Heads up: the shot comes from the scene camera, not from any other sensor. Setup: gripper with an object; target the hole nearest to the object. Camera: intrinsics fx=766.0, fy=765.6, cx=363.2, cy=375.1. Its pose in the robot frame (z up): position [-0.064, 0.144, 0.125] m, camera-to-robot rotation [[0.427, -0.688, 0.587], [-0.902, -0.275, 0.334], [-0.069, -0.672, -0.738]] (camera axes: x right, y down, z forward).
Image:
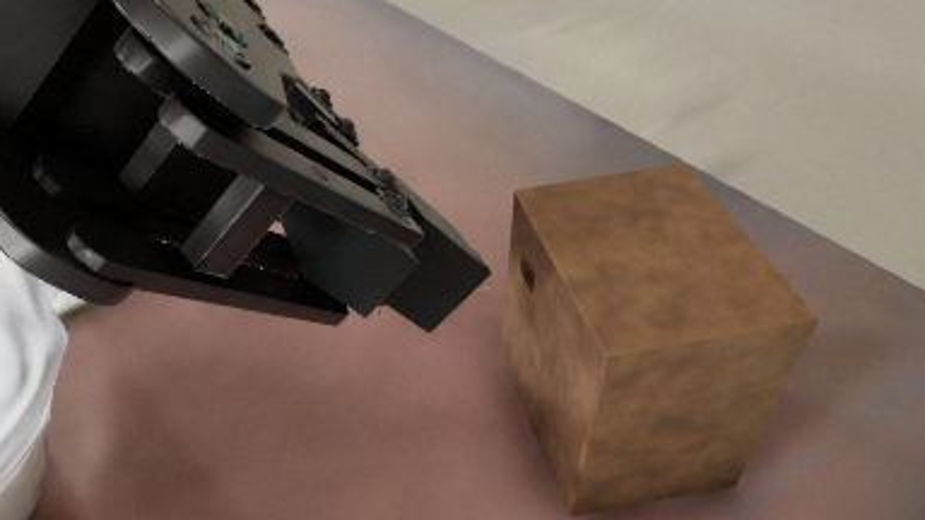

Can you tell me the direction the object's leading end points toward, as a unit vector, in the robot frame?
[0.64, -0.77, -0.04]
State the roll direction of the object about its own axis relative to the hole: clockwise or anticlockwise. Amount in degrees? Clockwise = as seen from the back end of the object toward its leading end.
Hard to tell from this view: probably between 36 degrees clockwise and 12 degrees anticlockwise. A closer look or another angle would help.
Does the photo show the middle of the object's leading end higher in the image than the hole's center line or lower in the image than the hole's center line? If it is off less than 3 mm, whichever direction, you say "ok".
ok
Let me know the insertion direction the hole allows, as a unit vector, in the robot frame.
[0.57, -0.82, 0.00]
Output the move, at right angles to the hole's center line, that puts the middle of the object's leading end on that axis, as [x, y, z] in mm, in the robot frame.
[0.3, 0.2, -0.2]
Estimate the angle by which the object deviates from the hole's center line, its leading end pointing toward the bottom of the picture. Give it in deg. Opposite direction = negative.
-2
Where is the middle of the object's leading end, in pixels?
(488, 280)
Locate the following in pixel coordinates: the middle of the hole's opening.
(527, 273)
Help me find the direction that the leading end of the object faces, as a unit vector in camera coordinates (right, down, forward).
[0.97, -0.20, 0.15]
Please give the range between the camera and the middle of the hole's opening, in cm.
14.5 cm
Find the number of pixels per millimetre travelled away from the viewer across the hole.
1.6
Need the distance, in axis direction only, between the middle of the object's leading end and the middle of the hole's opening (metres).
0.0075 m
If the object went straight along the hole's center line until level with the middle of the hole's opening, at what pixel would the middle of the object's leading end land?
(528, 273)
